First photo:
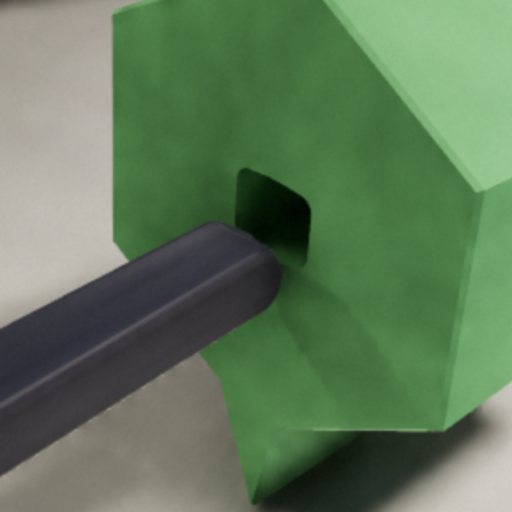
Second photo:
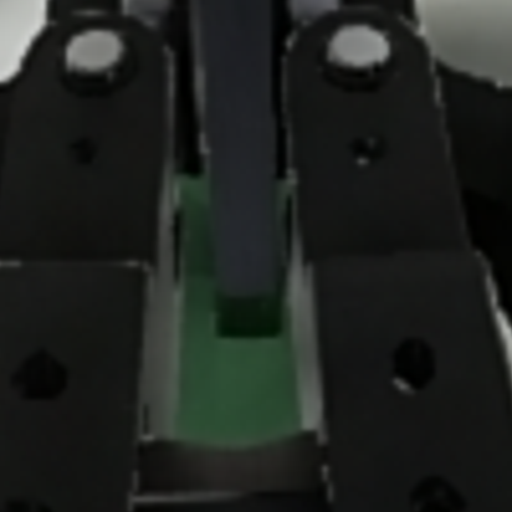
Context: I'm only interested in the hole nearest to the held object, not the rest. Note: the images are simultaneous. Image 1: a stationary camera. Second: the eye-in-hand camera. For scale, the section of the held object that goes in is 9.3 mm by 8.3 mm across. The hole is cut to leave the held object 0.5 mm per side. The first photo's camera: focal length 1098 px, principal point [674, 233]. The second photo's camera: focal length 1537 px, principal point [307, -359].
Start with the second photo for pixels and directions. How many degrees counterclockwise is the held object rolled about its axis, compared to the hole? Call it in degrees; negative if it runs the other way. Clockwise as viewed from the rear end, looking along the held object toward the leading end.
+1

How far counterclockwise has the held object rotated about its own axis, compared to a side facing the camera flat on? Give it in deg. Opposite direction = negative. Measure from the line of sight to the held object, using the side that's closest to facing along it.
-3

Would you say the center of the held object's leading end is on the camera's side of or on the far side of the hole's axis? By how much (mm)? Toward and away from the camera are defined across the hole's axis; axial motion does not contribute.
Far side, 3.4 mm

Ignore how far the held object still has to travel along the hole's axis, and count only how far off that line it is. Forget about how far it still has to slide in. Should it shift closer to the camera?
Yes

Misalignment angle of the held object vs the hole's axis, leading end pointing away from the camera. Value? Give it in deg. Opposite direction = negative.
-8

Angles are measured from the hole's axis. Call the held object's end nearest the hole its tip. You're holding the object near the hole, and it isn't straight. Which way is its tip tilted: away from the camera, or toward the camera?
toward
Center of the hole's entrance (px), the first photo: [271, 219]
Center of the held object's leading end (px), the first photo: [256, 254]
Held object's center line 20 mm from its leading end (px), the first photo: [81, 355]
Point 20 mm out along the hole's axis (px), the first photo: [97, 289]
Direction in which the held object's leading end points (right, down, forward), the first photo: [0.49, -0.43, 0.76]
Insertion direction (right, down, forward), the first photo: [0.46, -0.32, 0.83]
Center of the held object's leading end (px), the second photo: [248, 276]
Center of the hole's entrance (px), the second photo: [248, 306]
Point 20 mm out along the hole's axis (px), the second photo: [245, 243]
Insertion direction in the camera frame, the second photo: [-0.01, 0.72, 0.70]
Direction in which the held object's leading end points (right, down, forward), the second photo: [0.00, 0.81, 0.59]
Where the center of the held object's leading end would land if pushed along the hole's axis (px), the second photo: [248, 282]
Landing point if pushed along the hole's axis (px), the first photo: [270, 248]

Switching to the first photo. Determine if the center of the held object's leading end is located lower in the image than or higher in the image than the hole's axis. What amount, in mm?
Lower, 2.7 mm

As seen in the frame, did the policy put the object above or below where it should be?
Below
